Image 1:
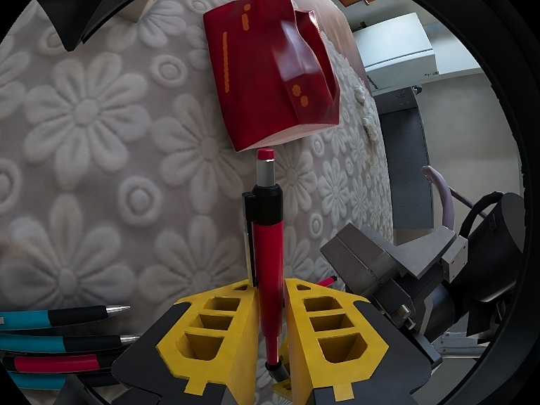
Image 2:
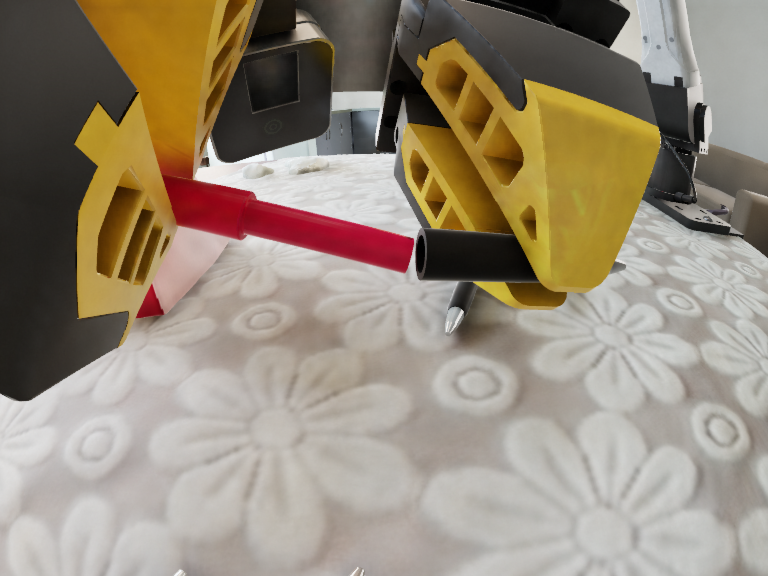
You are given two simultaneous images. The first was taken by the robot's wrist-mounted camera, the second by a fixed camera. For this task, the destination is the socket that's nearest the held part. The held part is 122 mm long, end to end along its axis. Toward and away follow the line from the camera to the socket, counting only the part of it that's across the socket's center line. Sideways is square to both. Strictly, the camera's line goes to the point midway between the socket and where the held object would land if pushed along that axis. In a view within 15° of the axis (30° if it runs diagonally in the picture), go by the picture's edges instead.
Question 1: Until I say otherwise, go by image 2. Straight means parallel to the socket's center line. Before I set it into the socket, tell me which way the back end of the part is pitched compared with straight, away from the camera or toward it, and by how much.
Away from the camera by 4°
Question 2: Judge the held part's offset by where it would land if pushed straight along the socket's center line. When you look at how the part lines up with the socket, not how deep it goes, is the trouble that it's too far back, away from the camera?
Yes
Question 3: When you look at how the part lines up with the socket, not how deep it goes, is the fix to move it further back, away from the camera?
No
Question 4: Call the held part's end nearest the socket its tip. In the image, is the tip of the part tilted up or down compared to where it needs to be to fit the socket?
down
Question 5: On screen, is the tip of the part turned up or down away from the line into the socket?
down
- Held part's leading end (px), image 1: (272, 360)
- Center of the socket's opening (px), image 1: (273, 364)
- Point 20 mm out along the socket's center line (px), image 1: (264, 350)
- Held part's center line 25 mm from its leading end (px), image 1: (271, 340)
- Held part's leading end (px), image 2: (409, 256)
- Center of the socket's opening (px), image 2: (420, 254)
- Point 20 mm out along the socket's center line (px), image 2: (319, 251)
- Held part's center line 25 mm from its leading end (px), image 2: (291, 226)
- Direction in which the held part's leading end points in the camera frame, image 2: [0.97, 0.24, 0.07]
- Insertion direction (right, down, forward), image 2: [0.99, 0.02, 0.13]
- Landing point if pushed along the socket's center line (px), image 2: (418, 256)
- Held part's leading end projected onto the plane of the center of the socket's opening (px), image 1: (273, 361)
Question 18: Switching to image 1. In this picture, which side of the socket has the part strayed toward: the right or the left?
It has strayed toward the right.
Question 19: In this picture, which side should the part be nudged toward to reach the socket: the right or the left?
It should be nudged toward the left.
